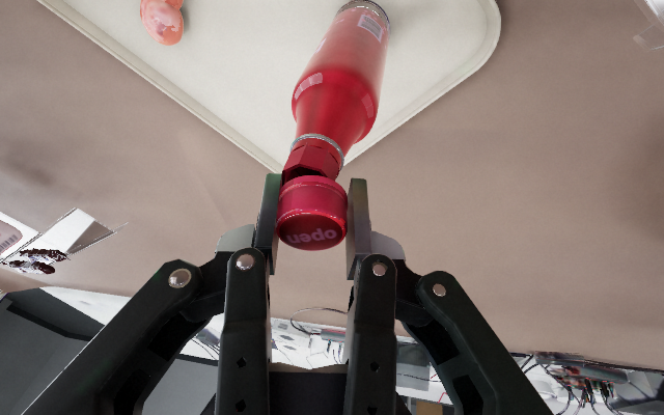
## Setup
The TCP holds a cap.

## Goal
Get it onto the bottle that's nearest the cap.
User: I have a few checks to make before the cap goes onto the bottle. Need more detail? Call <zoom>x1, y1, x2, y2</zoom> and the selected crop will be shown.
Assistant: <zoom>250, 140, 360, 250</zoom>
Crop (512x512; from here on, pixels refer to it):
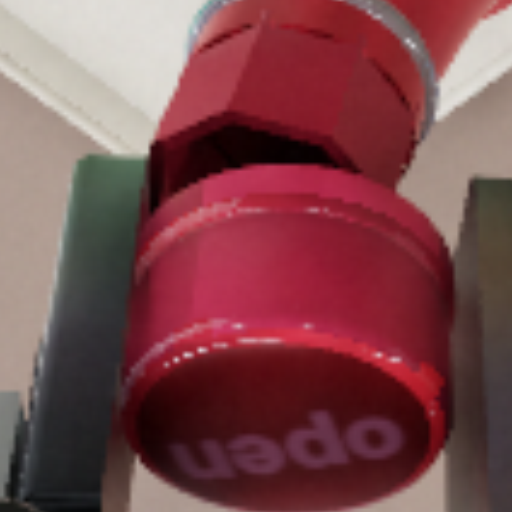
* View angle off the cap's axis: 48.6°
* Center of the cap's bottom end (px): (294, 280)
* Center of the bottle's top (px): (265, 211)
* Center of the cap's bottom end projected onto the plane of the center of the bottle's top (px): (307, 238)

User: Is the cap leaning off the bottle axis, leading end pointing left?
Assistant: Yes

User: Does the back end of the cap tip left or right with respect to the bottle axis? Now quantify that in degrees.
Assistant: Right, 10.4°
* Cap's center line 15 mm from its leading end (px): (285, 414)

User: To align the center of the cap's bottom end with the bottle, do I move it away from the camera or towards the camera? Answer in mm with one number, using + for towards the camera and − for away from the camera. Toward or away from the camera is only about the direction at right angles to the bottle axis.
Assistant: +2

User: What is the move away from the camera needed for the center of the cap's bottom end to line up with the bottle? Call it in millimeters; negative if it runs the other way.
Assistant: -2
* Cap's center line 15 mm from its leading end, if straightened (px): (252, 409)
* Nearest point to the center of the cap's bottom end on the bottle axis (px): (251, 252)
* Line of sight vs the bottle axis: 47.2°
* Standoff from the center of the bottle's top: 5 mm
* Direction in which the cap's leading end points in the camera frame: [0.01, -0.76, 0.65]
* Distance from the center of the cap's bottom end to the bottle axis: 5 mm
